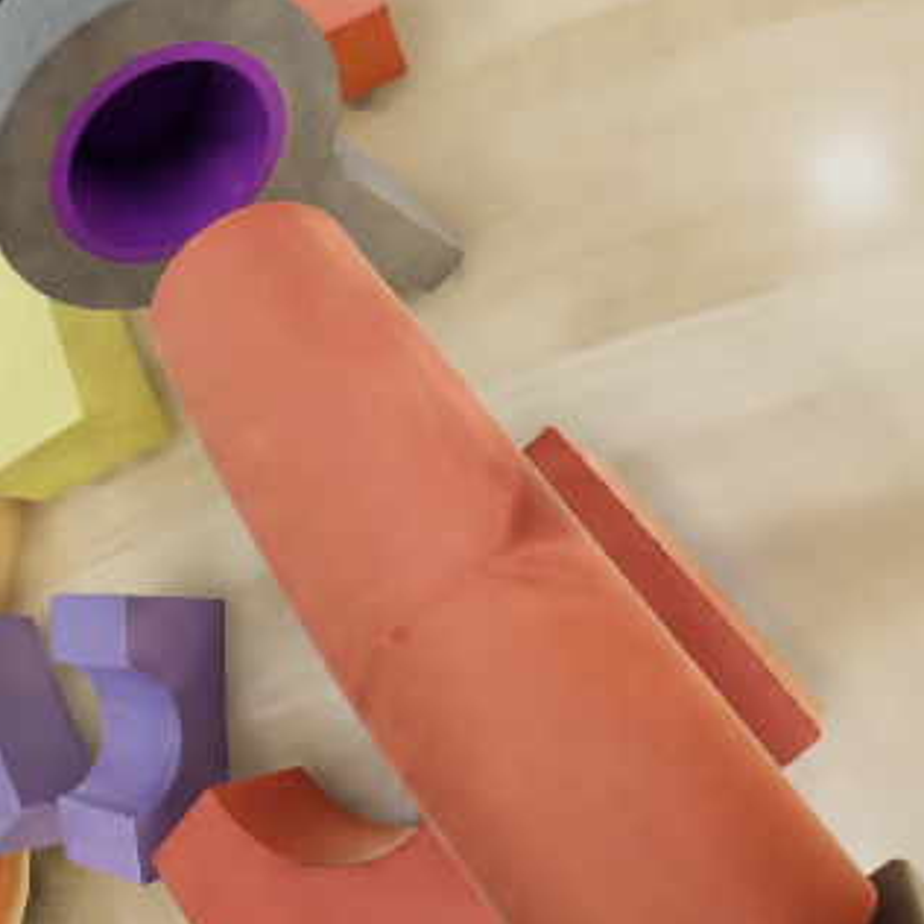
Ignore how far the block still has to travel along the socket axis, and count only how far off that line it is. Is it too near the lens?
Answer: No
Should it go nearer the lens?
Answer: Yes
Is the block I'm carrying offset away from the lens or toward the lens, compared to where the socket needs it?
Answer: It's offset away from the lens.
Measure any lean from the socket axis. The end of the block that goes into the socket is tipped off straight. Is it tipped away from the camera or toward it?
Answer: away
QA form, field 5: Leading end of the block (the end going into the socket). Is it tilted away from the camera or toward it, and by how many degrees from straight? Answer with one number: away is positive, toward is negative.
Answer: 3°
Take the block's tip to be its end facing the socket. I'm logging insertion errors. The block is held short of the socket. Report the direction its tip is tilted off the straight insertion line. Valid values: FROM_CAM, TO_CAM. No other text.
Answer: FROM_CAM
